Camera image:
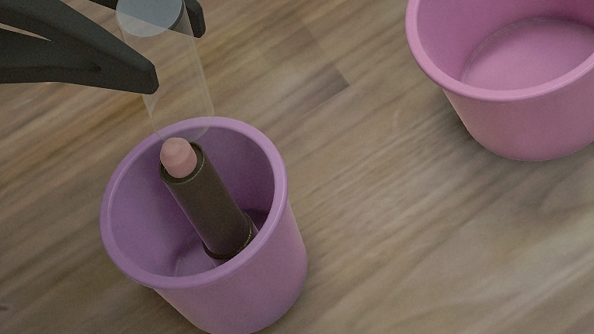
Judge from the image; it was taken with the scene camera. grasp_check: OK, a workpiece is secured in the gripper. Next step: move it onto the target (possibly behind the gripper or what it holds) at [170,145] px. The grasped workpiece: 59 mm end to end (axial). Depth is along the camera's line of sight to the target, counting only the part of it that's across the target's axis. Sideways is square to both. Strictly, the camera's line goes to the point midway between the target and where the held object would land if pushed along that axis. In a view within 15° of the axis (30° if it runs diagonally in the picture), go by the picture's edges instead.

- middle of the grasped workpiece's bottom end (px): (182, 115)
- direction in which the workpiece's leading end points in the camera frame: [0.09, 0.45, 0.89]
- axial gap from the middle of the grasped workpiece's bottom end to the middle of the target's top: 6.6 mm
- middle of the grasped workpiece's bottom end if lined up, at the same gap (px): (162, 133)
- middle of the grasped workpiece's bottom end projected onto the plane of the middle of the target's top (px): (190, 126)

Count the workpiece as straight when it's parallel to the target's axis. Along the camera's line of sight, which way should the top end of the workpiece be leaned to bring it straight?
Away from the camera

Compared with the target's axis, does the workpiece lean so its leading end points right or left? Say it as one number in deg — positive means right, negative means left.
-7.1

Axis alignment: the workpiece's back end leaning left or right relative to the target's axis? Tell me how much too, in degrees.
7.1° right

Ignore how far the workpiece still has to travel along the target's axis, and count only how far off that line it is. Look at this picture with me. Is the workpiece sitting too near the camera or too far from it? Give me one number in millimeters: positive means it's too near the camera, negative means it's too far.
-2.0 mm

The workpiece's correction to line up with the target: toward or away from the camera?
Toward
